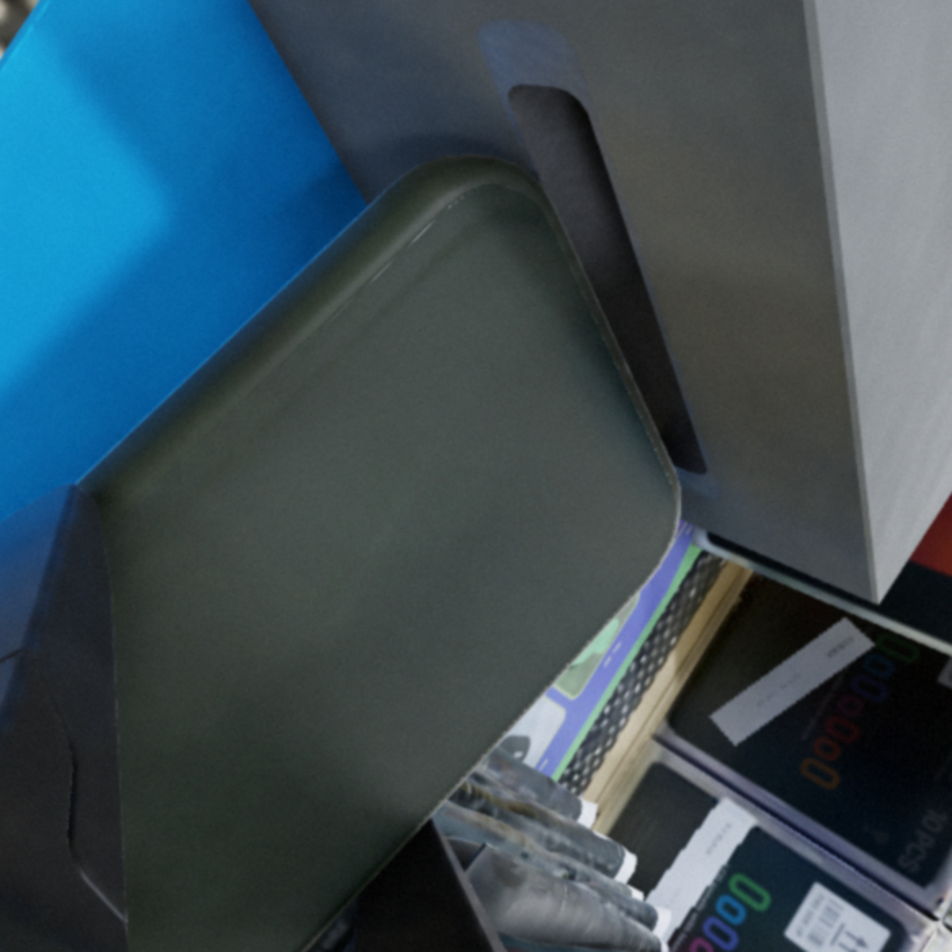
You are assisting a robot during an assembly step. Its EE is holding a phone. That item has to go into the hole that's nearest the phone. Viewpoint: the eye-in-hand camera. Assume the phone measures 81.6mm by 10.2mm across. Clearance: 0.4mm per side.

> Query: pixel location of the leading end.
[604, 344]
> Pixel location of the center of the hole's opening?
[625, 318]
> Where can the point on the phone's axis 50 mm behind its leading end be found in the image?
[363, 590]
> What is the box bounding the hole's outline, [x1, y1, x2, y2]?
[516, 84, 704, 472]
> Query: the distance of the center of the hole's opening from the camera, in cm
14.2 cm
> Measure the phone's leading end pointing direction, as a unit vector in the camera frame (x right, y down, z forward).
[0.71, -0.69, 0.13]
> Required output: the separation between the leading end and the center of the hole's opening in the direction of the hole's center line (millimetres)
3.6 mm
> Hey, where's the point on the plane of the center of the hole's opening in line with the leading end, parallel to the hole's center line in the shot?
[618, 326]
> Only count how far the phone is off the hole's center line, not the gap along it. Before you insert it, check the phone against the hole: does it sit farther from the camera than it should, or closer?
Farther
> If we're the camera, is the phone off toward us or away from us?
away from us
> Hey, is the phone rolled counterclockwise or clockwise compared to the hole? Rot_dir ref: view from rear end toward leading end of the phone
counterclockwise
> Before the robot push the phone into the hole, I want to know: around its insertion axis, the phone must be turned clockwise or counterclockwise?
Clockwise
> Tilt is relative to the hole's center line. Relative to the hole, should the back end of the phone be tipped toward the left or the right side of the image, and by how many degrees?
Toward the right side, 7 degrees
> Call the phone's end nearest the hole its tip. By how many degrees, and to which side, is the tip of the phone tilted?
7° to the right
